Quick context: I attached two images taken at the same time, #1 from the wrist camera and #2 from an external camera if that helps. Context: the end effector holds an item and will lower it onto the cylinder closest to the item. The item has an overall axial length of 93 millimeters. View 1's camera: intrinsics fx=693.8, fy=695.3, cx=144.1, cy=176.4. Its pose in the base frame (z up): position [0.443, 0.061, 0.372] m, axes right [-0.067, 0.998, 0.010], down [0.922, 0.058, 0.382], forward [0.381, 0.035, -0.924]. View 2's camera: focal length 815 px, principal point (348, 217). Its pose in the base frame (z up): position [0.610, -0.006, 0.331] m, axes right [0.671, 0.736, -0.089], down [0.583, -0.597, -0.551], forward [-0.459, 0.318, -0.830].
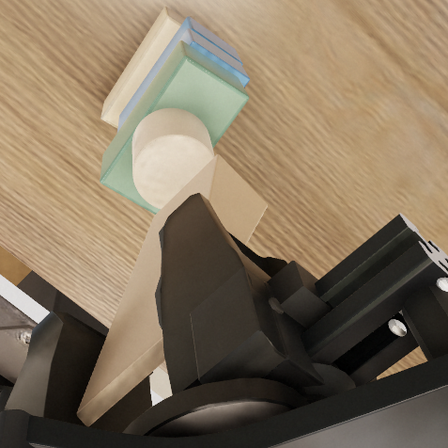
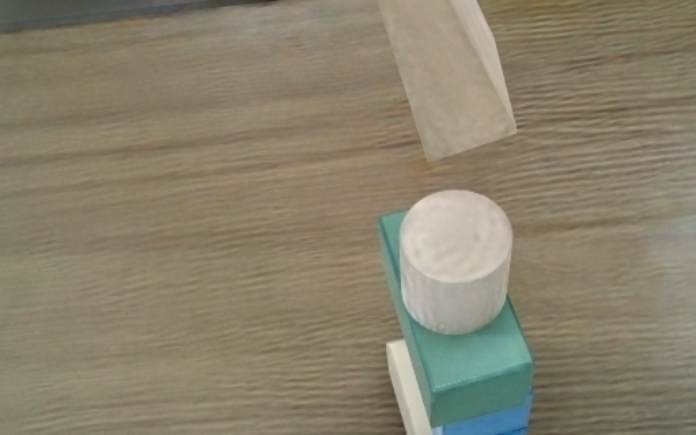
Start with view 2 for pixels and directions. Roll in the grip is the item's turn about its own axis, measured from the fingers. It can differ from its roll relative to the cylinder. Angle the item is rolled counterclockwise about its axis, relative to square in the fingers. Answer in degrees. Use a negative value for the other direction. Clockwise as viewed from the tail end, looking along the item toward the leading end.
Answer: +1
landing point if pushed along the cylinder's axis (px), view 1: (196, 158)

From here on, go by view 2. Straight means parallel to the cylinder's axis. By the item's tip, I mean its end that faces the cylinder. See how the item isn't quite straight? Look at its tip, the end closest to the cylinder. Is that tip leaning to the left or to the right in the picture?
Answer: Right
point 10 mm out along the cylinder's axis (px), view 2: (456, 211)
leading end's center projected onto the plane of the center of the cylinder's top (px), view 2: (455, 203)
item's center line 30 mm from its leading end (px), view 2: (423, 16)

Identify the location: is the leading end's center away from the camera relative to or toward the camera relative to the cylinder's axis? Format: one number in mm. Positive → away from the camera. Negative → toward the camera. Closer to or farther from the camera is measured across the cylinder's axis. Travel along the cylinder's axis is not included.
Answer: +9.4

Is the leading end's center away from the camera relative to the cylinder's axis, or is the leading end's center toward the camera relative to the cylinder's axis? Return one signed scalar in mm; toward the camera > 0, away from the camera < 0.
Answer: -9.4
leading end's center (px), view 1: (208, 208)
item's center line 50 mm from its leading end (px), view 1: (175, 272)
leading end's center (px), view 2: (459, 102)

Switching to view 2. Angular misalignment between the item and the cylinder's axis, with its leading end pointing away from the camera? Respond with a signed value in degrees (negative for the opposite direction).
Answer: +6

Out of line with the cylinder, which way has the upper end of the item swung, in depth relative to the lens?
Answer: Toward the lens
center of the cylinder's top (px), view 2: (455, 232)
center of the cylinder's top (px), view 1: (175, 174)
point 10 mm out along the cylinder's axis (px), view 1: (177, 185)
